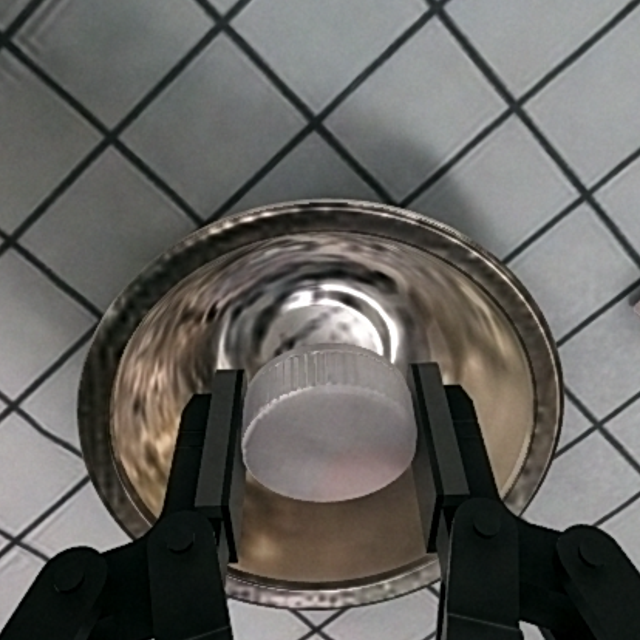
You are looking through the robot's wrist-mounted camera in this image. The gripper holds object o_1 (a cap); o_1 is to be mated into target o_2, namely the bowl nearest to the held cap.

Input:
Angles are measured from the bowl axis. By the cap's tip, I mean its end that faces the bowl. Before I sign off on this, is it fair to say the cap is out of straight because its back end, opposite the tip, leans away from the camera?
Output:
Yes
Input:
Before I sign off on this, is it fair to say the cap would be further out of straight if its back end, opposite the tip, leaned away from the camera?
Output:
Yes
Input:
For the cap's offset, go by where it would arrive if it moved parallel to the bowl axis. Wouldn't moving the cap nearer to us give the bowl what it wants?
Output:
No
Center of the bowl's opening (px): (328,429)
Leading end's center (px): (327,402)
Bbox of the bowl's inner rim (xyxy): [106, 225, 541, 591]
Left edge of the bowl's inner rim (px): (107,444)
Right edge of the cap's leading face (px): (408,397)
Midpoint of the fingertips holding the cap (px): (328,406)
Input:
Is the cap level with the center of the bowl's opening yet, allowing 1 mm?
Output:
No
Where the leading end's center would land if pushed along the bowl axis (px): (325,373)
